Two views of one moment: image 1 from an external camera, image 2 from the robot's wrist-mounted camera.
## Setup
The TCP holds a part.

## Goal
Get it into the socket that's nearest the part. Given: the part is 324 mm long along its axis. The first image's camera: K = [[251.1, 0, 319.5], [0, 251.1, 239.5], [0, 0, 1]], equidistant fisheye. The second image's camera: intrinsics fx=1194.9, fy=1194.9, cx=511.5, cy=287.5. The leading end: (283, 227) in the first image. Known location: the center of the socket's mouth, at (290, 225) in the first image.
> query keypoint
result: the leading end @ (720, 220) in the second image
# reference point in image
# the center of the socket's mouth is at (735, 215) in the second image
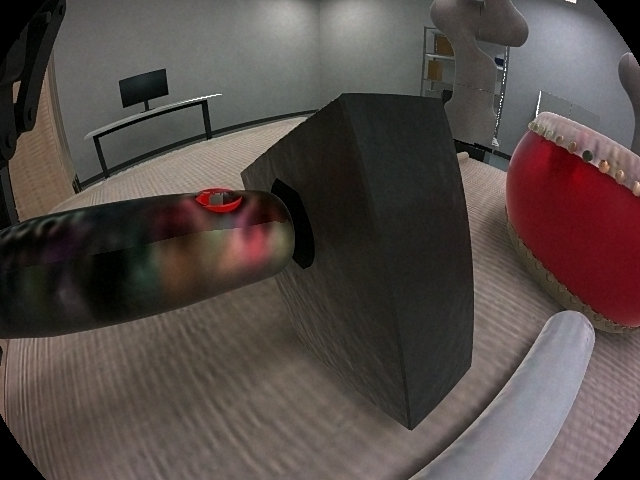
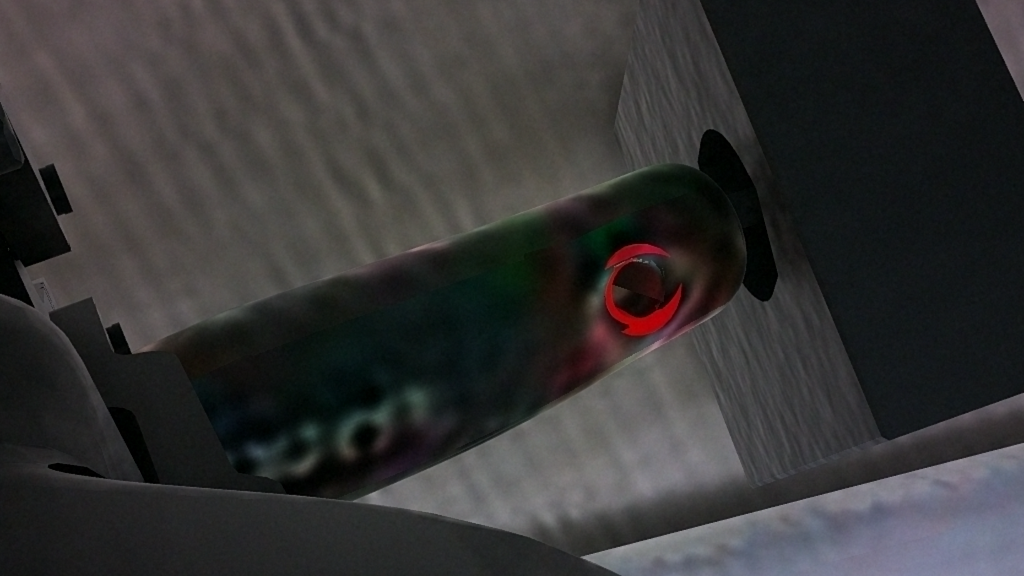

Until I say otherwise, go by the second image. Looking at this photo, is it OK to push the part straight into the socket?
Not yet. Tilt the part's back end 6° up in the image and 9° farther from the camera, pivoting on its leading end. Then slide it straight in.
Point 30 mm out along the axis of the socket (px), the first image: (200, 259)
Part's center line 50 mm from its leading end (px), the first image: (120, 268)
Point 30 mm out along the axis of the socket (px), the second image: (553, 276)
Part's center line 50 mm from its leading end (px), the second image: (430, 354)
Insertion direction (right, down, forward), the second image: [0.95, -0.32, 0.07]
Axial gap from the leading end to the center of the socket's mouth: 3 mm
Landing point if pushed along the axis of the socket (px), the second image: (735, 215)
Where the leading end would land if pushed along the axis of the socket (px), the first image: (290, 224)
